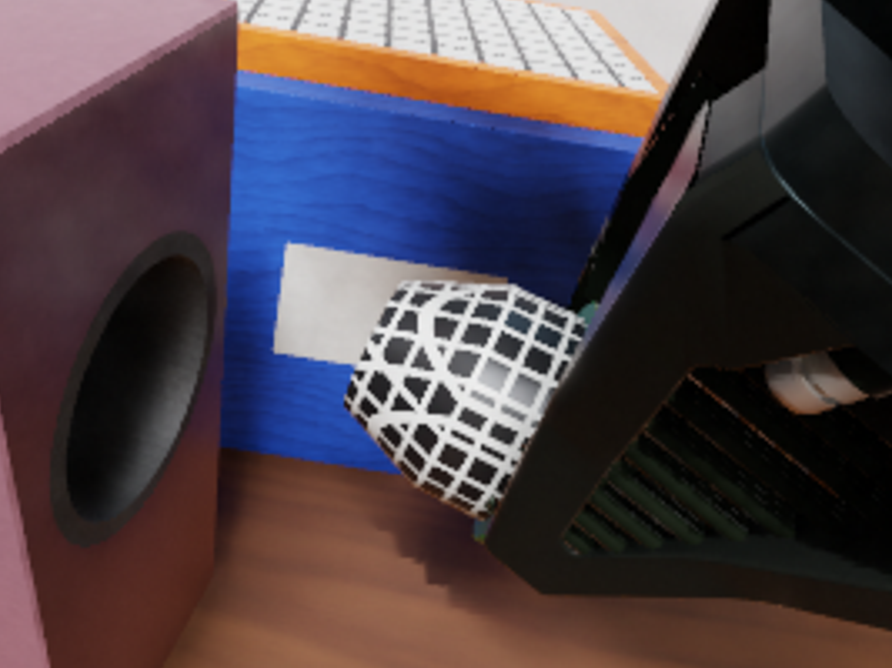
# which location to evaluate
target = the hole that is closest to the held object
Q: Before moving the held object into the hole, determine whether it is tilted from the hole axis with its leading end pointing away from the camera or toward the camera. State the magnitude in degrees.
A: 3 deg toward
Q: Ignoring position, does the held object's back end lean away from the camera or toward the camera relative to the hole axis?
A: Away
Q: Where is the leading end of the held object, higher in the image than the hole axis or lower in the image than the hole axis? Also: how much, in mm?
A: 19 mm higher
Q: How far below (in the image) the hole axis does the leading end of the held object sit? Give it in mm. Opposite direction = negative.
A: -19
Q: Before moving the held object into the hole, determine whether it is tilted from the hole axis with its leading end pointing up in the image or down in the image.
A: Up
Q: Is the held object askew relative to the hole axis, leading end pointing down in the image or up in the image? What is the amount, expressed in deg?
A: 9 deg up
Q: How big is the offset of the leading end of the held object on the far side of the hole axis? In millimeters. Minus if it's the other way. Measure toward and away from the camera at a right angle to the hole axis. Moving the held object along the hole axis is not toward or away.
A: 19
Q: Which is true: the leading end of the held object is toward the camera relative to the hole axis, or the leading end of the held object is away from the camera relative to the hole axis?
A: Away
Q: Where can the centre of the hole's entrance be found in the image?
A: (146, 389)
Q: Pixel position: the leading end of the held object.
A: (374, 343)
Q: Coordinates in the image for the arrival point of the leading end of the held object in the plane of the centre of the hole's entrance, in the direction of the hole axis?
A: (218, 295)
